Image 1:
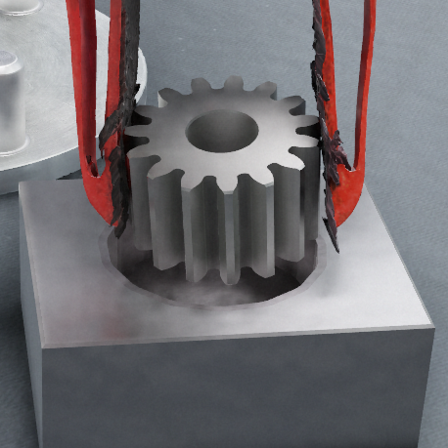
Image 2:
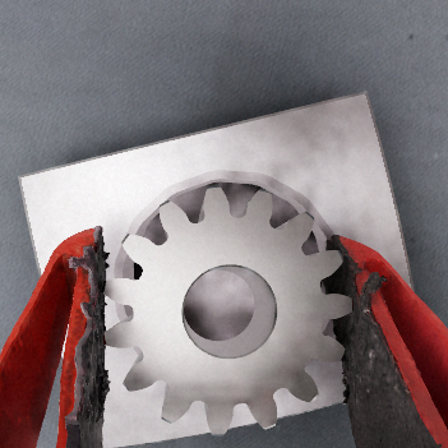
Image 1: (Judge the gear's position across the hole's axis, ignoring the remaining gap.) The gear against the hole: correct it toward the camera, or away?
toward the camera
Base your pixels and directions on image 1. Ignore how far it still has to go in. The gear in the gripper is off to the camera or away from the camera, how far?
Away from the camera, 3.3 mm.
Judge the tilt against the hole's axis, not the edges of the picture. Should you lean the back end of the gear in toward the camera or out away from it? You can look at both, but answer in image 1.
away
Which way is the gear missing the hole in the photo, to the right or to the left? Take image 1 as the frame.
It's missing it to the right.
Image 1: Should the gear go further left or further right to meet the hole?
left
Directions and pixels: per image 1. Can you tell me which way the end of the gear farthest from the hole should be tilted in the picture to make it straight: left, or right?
Right
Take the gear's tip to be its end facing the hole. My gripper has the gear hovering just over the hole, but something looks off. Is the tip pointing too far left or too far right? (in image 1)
Too far right.
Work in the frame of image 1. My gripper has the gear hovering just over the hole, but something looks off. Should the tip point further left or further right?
Further left.
